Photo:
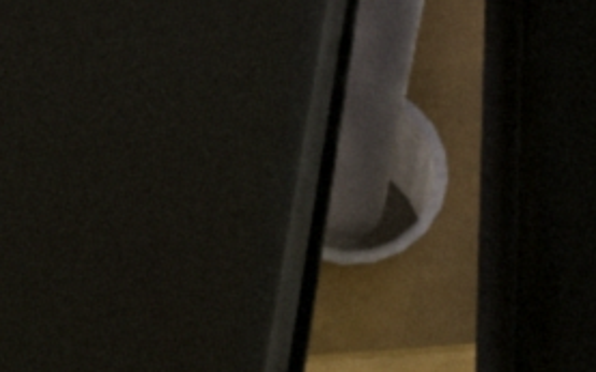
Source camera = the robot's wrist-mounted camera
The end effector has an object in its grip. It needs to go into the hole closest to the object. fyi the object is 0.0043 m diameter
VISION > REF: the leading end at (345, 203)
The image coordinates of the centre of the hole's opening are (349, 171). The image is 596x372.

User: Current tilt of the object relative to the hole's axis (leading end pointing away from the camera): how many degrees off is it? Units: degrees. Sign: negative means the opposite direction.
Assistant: -1.3
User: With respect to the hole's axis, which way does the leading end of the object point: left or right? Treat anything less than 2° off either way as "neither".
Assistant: neither
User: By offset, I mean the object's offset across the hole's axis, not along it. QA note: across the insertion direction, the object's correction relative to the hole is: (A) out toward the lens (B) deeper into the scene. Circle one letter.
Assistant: B
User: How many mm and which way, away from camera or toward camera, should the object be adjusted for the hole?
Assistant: 2 mm away from the camera.
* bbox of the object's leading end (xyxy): [307, 168, 383, 239]
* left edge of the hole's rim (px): (264, 162)
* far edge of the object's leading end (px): (349, 168)
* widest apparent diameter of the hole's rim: 170 px
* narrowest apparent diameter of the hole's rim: 157 px
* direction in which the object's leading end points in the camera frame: [-0.11, 0.40, 0.91]
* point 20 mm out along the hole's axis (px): (364, 28)
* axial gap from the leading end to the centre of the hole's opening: 1 mm
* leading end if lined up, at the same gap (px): (350, 165)
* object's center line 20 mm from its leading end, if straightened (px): (360, 63)
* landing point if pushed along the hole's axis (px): (345, 208)
